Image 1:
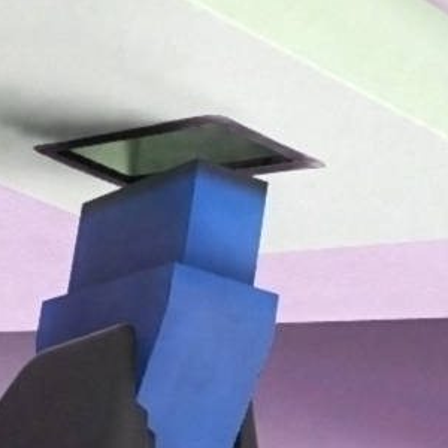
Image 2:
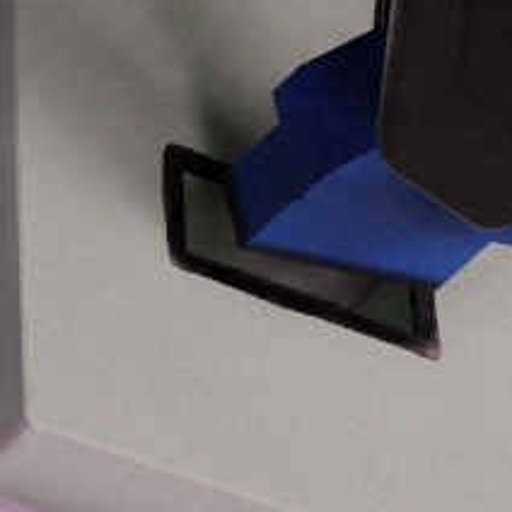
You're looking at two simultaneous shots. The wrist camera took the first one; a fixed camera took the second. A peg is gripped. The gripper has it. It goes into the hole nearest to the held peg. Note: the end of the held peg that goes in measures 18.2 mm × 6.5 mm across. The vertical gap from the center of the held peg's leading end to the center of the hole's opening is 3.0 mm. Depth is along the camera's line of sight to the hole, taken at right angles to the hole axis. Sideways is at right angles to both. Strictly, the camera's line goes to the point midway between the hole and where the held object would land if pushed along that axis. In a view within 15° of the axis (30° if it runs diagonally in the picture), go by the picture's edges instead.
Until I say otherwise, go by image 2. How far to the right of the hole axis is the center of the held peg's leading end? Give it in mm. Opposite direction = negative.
+0.6
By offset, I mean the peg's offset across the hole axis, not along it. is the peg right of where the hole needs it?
yes
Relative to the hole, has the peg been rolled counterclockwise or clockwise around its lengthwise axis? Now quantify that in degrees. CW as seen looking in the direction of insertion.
Counterclockwise, 11.3°
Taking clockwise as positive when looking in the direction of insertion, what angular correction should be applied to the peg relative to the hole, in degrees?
11.3°
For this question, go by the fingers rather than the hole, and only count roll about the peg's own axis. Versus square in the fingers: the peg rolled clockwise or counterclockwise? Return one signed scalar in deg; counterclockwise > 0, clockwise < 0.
+13.6
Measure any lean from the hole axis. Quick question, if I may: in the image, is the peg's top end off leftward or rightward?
It is off 2.6° rightward.
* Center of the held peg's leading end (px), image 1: (170, 193)
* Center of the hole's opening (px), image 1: (170, 156)
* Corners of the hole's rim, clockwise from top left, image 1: (52, 151), (219, 123), (298, 161), (128, 184)
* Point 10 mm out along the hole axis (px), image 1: (146, 276)
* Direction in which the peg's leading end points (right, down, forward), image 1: [0.16, -0.96, 0.22]
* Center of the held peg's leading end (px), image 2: (329, 233)
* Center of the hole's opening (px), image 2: (300, 250)
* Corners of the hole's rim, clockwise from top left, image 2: (181, 162), (413, 245), (419, 337), (185, 254)
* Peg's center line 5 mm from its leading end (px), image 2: (369, 197)
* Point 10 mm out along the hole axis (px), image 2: (374, 175)
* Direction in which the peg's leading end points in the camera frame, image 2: [-0.56, 0.50, 0.66]
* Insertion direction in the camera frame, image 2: [-0.52, 0.52, 0.68]
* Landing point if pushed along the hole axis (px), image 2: (307, 256)
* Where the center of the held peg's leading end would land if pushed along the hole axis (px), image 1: (177, 157)
